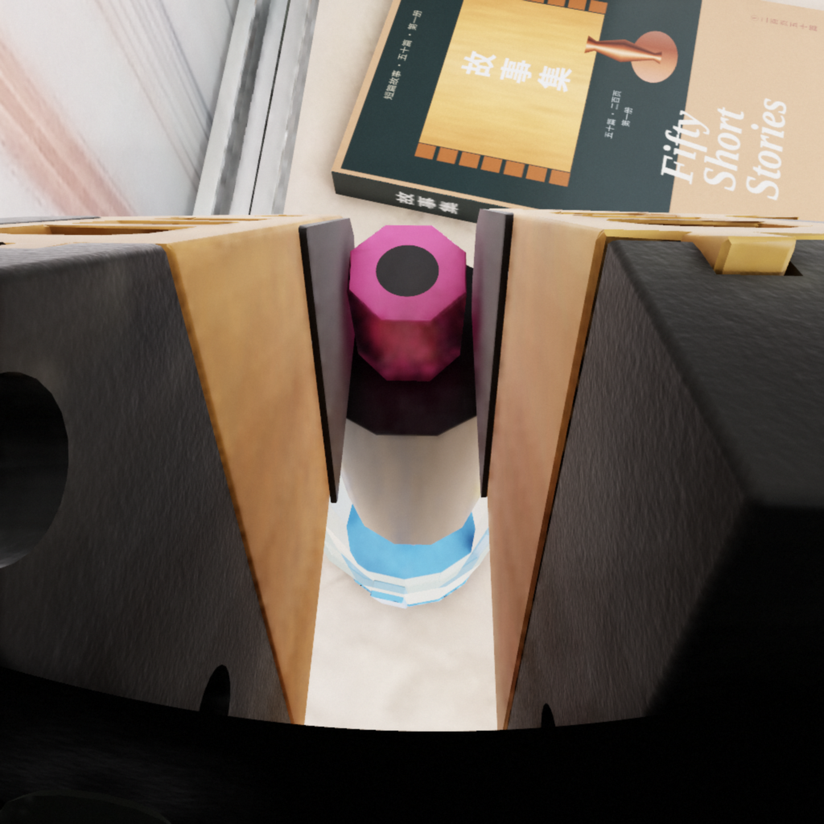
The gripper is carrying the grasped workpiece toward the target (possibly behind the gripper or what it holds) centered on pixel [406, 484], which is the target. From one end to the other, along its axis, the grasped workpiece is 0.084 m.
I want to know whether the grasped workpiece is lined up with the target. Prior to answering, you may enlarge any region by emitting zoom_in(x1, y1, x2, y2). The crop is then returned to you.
zoom_in(200, 170, 700, 670)
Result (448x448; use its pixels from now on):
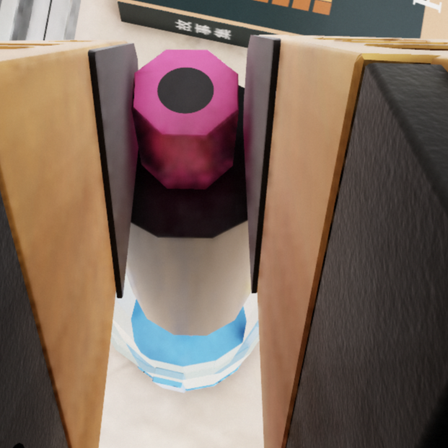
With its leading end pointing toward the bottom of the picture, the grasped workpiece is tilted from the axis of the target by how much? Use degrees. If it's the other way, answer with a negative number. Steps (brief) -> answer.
Leading end at (191, 277)
50 mm back along its center line: (189, 197)
If it were straight, that would be at (188, 220)
The difference has a component of 23.7 px toward the top of the picture
At about 4.85 px/mm, that's 23.7 / 4.85 = 4.9 mm
Its rear end leans asin(4.9 / 50) = 6° that way, so its leading end points toward the bottom of the picture
=> 6
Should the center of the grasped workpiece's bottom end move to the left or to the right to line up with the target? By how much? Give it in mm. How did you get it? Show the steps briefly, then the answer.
Leading end at (191, 277), target at (184, 282)
Gap along the axis ≈ 3.2 mm
Pushed straight in, it lands at (191, 280)
Its miss has a component of 7.2 px to the right
Scale that way ≈ 3.57 px/mm
Offset = 7.2 / 3.57 = 2.0 mm
=> 2.0 mm left
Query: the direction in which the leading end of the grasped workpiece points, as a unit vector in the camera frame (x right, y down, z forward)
[0.01, 0.41, 0.91]
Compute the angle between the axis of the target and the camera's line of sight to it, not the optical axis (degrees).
12
